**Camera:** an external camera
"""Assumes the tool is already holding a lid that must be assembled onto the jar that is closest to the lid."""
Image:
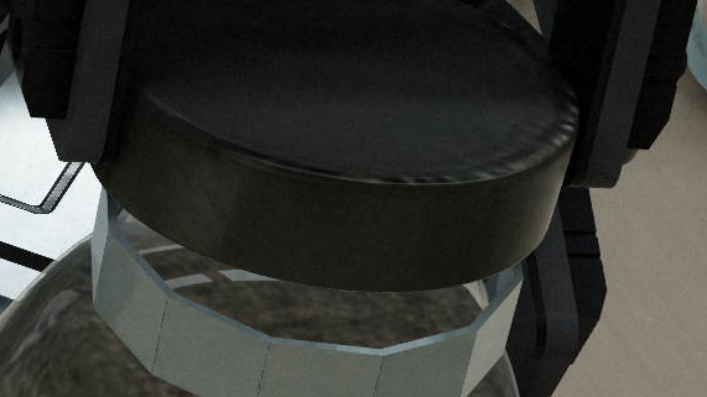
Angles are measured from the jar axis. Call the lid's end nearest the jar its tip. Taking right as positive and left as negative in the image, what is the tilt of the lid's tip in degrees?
2°
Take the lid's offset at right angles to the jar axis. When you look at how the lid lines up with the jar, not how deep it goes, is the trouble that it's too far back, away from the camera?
Yes
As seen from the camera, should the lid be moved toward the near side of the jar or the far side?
near
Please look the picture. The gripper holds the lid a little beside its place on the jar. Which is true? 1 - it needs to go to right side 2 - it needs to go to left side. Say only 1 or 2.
1
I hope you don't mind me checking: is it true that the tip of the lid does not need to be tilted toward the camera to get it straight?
Yes
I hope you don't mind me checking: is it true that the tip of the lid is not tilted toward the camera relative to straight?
No
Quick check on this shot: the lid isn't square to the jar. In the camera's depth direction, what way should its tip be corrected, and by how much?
Away from the camera, 7°
